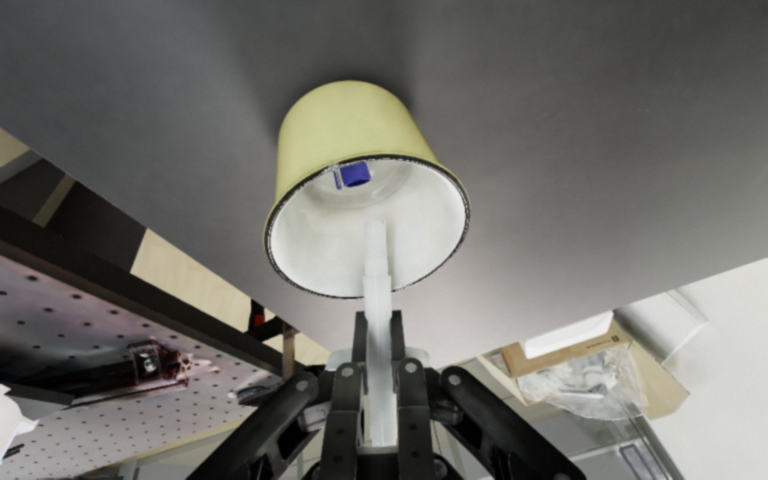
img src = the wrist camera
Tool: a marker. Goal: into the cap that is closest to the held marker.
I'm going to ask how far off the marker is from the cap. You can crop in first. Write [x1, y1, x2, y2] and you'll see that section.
[320, 160, 460, 300]
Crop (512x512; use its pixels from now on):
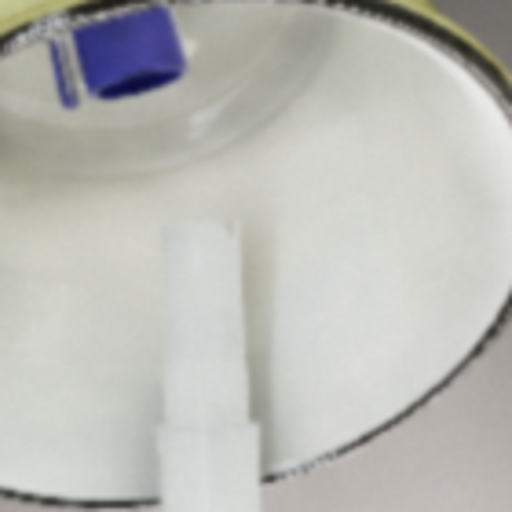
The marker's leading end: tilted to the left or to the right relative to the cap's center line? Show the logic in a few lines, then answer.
Leading end at [198, 225]
30 mm back along its center line: [207, 424]
If it were straight, that would be at [250, 418]
The difference has a component of 43.0 px to the left
At about 6.68 px/mm, that's 43.0 / 6.68 = 6.4 mm
Its tail end leans asin(6.4 / 30) = 12° that way, so its leading end points to the right
Answer: right
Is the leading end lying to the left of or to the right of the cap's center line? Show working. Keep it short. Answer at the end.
Leading end at [198, 225], cap at [139, 84]
Gap along the axis ≈ 22.7 mm
Pushed straight in, it lands at [159, 79]
Its miss has a component of 21.0 px to the right
Scale that way ≈ 6.65 px/mm
Offset = 21.0 / 6.65 = 3.2 mm
Answer: right
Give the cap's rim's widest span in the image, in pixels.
87
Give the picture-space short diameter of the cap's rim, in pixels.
18
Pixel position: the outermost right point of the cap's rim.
[182, 73]
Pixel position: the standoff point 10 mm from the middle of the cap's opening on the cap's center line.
[156, 148]
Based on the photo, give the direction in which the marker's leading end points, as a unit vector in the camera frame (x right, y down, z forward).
[-0.04, -1.00, 0.02]
